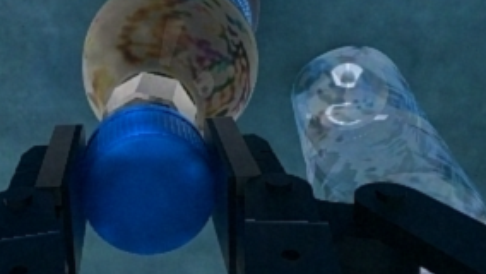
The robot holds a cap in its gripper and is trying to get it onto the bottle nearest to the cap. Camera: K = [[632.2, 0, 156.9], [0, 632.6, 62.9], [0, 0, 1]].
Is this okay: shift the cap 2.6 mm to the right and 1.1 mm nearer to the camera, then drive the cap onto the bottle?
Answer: Not yet. That move goes the wrong way. Swing the cap's rear end 9° to the left and 8° further from the camera, pivoting on its leading end. Move the cap 2.6 mm to the left and 1.1 mm nearer to the camera. Then guide it straight on.
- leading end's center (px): (146, 164)
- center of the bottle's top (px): (144, 136)
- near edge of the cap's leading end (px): (163, 106)
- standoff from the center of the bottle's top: 11.2 mm
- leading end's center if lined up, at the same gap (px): (137, 156)
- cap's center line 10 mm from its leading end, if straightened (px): (139, 184)
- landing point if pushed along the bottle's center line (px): (152, 143)
